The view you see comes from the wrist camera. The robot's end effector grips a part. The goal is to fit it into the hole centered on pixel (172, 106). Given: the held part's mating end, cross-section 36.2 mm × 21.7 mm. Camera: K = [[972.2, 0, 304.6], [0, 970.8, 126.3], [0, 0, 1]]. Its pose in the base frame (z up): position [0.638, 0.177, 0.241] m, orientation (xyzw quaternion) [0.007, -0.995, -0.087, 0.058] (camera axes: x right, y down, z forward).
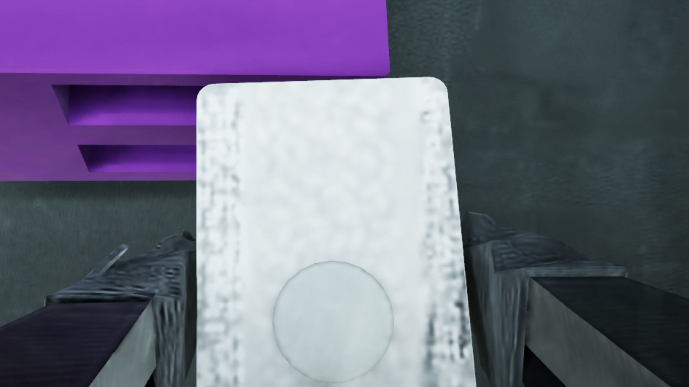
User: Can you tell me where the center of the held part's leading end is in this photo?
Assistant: (321, 108)

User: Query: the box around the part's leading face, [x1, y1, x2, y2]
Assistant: [198, 76, 444, 136]

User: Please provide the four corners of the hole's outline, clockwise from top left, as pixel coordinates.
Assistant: (51, 84), (287, 86), (276, 125), (68, 125)

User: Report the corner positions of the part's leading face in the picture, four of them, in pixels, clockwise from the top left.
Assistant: (198, 83), (444, 76), (428, 129), (212, 136)

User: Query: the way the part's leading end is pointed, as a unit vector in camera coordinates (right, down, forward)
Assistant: [-0.03, -0.93, 0.36]

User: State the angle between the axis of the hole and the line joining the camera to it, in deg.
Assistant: 73 degrees

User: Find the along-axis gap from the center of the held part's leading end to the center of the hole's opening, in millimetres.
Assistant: 4.7 mm

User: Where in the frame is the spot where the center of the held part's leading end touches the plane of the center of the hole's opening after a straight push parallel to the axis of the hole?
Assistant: (319, 79)

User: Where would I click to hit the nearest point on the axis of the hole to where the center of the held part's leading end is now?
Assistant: (172, 133)

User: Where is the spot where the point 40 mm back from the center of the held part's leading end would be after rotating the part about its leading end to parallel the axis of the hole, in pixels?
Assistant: (330, 373)

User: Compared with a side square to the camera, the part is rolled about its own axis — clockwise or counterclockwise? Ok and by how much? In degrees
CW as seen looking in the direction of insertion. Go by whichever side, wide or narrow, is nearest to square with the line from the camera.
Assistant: Clockwise, 1 degree

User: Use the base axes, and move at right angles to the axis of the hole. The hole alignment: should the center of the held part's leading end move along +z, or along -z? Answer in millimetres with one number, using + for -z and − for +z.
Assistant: 13.2

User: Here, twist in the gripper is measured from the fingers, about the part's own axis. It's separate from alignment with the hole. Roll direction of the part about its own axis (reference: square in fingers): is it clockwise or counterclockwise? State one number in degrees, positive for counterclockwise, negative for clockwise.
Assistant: 2

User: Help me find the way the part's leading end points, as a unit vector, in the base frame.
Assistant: [-0.01, -0.85, -0.52]

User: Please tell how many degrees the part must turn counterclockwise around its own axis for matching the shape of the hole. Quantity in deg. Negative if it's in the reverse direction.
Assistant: -7

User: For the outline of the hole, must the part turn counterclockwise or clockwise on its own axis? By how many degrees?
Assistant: Clockwise, 7 degrees

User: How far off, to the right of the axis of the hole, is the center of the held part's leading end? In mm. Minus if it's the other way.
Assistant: 23.9

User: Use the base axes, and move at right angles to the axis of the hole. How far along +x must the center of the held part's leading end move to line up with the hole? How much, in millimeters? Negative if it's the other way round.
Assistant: 23.1

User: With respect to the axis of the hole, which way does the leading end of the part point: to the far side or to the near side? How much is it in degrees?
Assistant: Far side, 5 degrees

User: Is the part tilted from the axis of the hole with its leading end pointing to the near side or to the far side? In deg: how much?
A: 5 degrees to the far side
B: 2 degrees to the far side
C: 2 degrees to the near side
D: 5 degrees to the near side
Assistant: A

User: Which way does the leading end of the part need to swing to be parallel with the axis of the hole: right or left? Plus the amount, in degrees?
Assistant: 0 degrees

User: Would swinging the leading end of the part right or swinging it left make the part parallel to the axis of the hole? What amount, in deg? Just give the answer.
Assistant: 0 degrees

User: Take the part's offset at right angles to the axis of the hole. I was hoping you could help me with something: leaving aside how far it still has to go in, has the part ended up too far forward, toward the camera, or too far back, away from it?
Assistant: forward

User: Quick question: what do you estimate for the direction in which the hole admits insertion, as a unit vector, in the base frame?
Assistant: [0.00, -0.90, -0.44]

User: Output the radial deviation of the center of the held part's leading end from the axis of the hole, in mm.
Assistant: 27.4 mm
